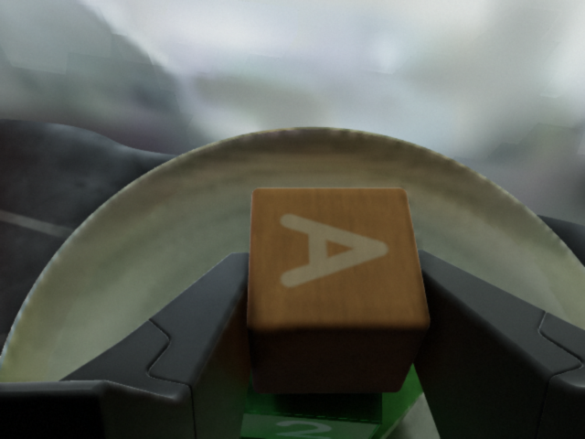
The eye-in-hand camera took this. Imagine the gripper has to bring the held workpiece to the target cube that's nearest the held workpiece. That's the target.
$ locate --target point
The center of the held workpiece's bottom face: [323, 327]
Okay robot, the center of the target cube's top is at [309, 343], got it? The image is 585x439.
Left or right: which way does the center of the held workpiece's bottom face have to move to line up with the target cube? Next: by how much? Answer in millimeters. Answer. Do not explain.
Left, 2 mm

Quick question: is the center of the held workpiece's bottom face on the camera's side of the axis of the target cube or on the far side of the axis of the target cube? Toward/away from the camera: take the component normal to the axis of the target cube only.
Far side

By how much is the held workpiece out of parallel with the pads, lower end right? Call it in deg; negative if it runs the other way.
0

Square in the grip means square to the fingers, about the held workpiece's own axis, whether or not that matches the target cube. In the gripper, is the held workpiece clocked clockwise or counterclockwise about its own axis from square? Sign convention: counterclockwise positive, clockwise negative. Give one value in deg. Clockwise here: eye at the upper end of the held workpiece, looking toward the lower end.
-1

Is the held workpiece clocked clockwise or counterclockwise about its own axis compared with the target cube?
Counterclockwise

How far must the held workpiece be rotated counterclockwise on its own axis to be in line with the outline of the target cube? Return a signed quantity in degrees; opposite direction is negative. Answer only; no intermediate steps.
-5

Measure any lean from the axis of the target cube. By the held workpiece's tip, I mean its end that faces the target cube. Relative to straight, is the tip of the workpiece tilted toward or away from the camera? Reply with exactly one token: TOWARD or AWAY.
TOWARD

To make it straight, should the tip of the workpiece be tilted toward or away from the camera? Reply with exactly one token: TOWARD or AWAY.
AWAY
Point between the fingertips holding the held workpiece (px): [316, 277]
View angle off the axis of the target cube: 18°
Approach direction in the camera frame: [-0.01, 0.51, 0.86]
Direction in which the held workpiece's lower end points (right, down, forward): [-0.02, 0.61, 0.79]
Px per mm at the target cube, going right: 4.7
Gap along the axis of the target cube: 3 mm
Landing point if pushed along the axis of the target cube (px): [322, 332]
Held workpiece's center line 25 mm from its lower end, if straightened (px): [331, 278]
